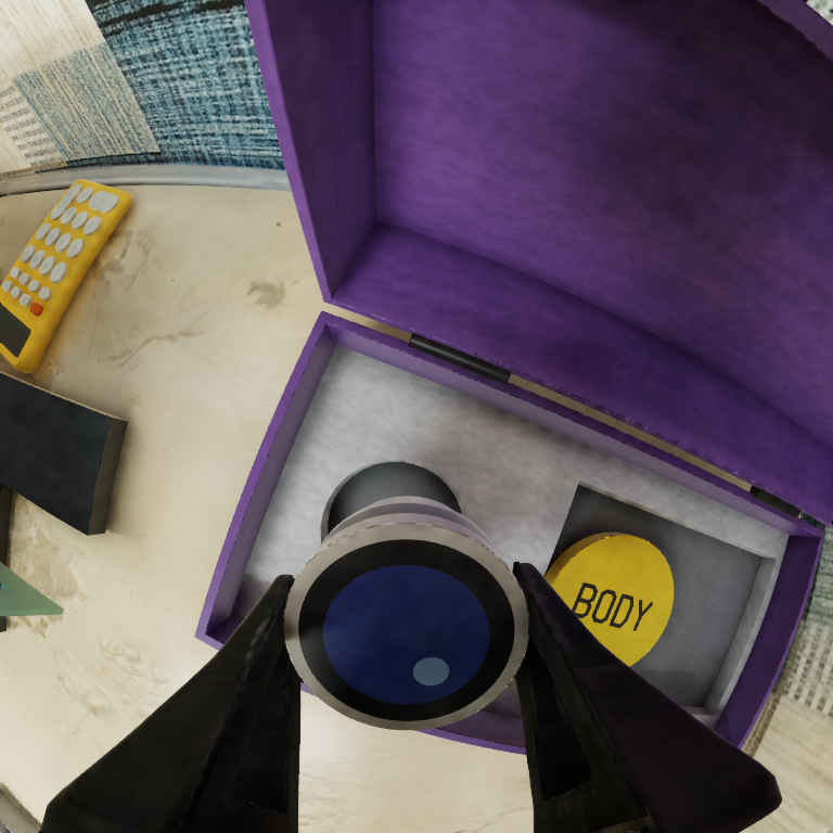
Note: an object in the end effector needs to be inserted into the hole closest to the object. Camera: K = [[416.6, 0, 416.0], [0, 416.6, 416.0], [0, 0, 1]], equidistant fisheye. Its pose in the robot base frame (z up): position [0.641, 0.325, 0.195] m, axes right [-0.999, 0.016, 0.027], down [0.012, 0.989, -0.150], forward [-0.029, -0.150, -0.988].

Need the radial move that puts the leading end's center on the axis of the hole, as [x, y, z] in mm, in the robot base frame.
[4.8, -8.1, 0.0]
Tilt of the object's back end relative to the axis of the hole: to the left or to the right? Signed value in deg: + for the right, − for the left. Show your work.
Leading end at (407, 570)
30 mm back along its center line: (406, 610)
If it were straight, that would be at (408, 595)
The difference has a component of 1.5 px to the left
At about 4.03 px/mm, that's 1.5 / 4.03 = 0.4 mm
Its back end leans asin(0.4 / 30) = 1° that way, so its leading end points to the right
=> -1
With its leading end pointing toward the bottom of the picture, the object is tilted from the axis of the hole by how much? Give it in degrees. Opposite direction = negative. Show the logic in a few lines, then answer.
Leading end at (407, 570)
30 mm back along its center line: (406, 610)
If it were straight, that would be at (408, 595)
The difference has a component of 14.5 px toward the bottom of the picture
At about 3.72 px/mm, that's 14.5 / 3.72 = 3.9 mm
Its back end leans asin(3.9 / 30) = 7° that way, so its leading end points toward the top of the picture
=> -7
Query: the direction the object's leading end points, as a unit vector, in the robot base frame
[-0.01, -0.13, -0.99]
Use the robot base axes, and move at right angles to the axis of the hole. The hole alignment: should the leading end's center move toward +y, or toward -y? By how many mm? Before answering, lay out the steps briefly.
Move to the right ≈ -4.9 mm, along [-1.00, 0.02, 0.00]
Move toward the bottom of the picture ≈ -8.0 mm, along [0.02, 1.00, 0.00]
y: -4.9 × 0.02 + -8.0 × 1.0 = -8.1 mm
=> -y, 8.1 mm
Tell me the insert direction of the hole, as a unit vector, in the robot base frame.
[0.00, 0.00, -1.00]
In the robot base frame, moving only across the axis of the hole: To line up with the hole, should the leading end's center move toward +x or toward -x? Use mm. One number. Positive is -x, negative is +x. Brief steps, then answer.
Move to the right ≈ -4.9 mm, along [-1.00, 0.02, 0.00]
Move toward the bottom of the picture ≈ -8.0 mm, along [0.02, 1.00, 0.00]
x: -4.9 × -1.0 + -8.0 × 0.02 = 4.7 mm
=> -4.7
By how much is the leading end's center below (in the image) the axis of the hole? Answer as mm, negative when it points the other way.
8.0
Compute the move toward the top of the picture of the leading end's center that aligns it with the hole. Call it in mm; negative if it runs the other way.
8.0
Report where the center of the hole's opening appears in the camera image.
(394, 534)
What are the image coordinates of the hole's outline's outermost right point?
(469, 533)
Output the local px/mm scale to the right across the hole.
2.6
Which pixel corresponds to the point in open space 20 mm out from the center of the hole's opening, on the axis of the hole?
(392, 542)
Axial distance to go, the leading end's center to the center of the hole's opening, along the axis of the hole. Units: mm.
Hard to tell from nearly end-on: probably 18 to 35 mm. A look from the side would settle it.
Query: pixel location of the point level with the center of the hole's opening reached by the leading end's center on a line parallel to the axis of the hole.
(407, 554)
